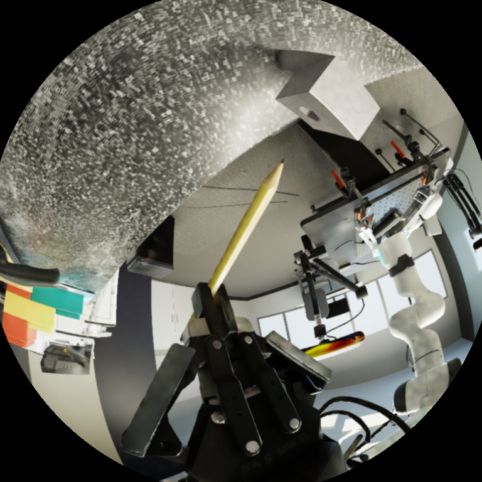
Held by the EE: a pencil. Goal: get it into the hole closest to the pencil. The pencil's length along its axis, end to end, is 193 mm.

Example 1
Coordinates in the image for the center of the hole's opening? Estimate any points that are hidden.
x=309, y=114

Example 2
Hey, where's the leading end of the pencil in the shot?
x=285, y=157

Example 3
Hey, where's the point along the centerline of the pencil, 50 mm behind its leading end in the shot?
x=237, y=241

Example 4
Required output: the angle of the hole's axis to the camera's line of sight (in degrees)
73°

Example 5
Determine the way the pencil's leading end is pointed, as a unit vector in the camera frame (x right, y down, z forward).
[0.43, -0.76, -0.48]

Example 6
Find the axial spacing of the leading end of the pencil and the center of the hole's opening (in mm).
24.4 mm

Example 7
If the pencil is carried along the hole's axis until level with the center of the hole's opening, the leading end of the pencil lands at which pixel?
x=313, y=116

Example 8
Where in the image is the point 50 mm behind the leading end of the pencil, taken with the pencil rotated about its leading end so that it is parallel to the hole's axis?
x=232, y=236

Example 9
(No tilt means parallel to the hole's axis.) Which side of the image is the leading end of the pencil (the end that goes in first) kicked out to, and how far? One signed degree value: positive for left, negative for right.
5°

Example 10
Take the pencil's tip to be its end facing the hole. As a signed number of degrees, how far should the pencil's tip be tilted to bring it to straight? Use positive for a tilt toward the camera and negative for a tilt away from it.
+2°

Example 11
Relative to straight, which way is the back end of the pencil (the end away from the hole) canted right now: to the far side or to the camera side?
Camera side
